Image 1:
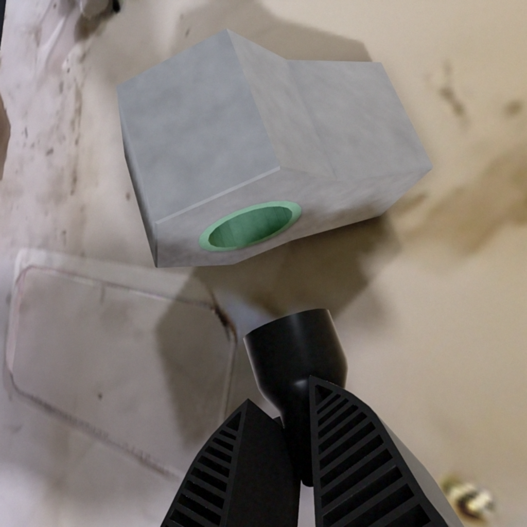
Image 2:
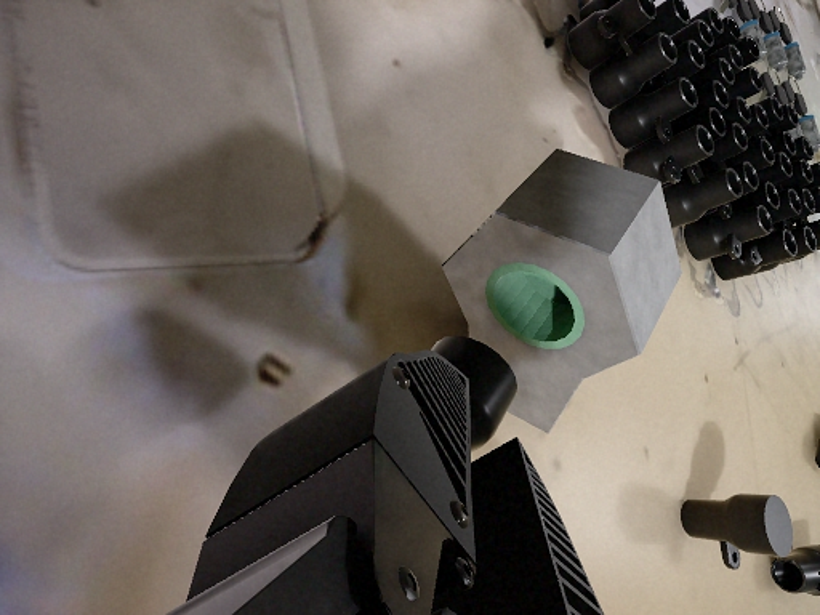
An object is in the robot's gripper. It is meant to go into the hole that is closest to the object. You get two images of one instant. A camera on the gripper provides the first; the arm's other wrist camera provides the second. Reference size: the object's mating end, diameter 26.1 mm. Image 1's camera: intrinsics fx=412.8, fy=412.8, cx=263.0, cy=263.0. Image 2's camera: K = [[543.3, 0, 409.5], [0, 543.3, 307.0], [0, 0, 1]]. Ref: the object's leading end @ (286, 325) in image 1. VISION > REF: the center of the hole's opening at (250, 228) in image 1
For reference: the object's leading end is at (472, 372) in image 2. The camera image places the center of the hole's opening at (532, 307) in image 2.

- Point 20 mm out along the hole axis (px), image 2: (501, 348)
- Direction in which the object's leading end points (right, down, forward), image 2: [0.50, -0.59, 0.63]
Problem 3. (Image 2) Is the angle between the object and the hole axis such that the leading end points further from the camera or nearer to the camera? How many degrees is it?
Further, 3.3°
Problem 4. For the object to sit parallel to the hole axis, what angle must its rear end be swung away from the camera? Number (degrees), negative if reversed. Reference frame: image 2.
3.3
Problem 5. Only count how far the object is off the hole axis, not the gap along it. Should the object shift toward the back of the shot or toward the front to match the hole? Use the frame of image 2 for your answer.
Toward the front
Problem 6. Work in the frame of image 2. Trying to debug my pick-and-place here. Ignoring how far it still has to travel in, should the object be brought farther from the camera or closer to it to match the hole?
Closer
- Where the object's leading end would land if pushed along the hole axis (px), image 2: (522, 306)
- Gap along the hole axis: 31.0 mm
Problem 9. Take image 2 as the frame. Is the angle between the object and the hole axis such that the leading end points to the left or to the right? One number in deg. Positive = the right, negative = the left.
-3.4
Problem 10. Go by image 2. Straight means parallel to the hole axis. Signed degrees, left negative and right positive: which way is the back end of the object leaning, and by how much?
+3.4°
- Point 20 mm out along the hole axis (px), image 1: (272, 289)
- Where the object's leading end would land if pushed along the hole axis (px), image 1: (253, 231)
